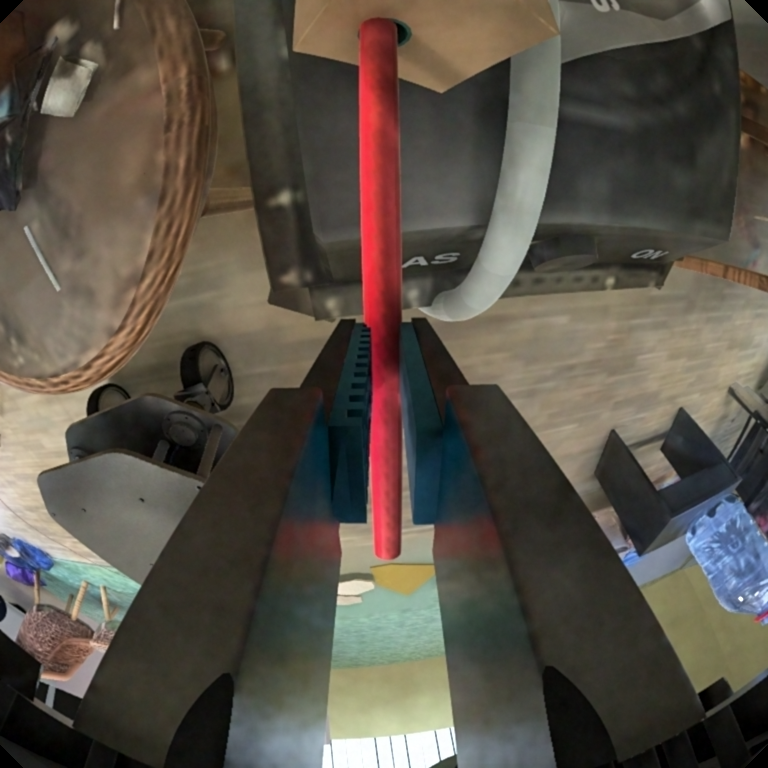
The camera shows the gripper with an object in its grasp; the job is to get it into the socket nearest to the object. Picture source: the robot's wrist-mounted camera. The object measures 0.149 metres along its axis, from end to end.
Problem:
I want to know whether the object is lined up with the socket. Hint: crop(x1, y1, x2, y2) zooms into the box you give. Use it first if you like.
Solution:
crop(280, 0, 430, 150)
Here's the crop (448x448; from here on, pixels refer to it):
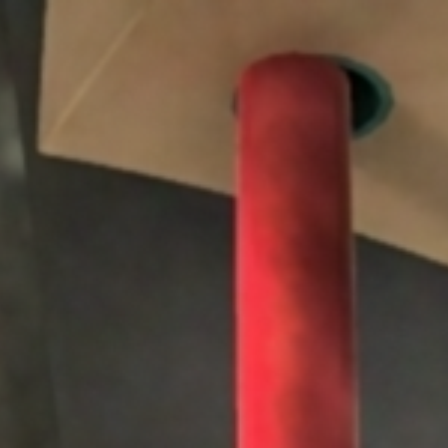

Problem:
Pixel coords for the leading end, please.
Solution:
[293, 84]

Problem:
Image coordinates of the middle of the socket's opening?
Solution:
[312, 103]

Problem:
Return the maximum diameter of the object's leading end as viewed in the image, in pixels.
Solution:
111

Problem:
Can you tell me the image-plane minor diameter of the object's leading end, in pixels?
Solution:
63

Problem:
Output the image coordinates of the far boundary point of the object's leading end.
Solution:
[296, 115]

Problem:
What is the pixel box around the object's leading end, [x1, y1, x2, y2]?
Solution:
[238, 51, 349, 115]

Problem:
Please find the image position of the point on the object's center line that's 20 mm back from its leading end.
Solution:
[296, 241]

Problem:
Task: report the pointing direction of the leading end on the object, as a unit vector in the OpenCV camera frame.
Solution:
[-0.02, -0.97, -0.24]

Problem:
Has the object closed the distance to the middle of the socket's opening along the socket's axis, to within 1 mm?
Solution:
Yes

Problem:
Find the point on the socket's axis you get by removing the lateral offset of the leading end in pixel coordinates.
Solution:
[312, 106]

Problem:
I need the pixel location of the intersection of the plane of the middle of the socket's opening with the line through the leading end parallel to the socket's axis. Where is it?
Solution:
[293, 80]

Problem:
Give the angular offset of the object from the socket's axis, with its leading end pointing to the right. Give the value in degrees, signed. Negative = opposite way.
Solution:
2

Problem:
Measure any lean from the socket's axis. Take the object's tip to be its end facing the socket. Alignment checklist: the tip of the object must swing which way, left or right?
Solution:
left

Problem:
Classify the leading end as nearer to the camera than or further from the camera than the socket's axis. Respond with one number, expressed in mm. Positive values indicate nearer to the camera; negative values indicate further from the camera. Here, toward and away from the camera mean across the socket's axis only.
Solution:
3.7

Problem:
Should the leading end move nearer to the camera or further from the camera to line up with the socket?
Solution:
Further

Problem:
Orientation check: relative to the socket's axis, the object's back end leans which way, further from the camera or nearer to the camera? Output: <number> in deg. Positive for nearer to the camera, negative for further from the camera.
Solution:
-1
